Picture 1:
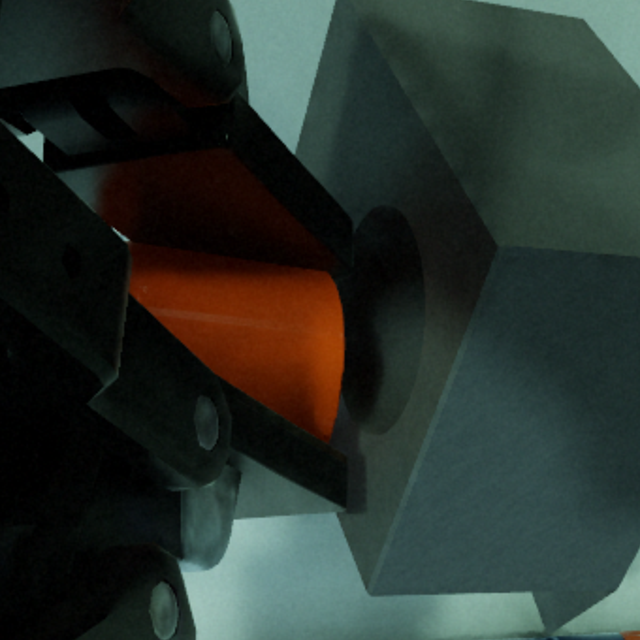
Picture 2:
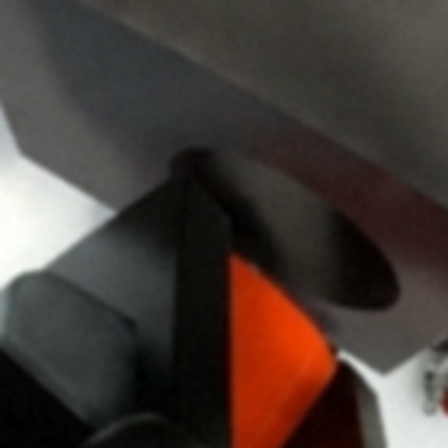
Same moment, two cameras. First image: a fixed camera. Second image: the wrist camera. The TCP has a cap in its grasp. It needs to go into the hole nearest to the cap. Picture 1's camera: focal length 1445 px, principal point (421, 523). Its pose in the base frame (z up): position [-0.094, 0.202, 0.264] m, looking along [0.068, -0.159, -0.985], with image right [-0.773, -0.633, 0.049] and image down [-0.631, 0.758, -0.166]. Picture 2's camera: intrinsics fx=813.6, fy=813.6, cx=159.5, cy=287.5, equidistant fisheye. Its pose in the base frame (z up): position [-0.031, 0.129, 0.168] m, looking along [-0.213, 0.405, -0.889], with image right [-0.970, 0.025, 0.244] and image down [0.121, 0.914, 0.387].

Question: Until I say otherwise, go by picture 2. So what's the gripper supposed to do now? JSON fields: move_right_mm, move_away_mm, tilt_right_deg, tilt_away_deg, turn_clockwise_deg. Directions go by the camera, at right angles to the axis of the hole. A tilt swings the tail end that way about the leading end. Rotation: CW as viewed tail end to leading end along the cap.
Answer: {"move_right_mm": 0.0, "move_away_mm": -9.7, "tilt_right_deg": 5, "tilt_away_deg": 2, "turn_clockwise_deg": 0}
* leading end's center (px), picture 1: (307, 378)
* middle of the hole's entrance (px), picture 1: (376, 321)
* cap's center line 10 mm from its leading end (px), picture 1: (230, 368)
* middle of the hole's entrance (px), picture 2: (280, 235)
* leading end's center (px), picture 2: (237, 304)
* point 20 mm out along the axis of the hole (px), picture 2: (178, 395)
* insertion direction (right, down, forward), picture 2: [0.54, -0.81, 0.21]
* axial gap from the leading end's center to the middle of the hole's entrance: 6.4 mm
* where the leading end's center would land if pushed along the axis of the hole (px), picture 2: (266, 259)
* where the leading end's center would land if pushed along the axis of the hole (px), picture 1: (354, 380)
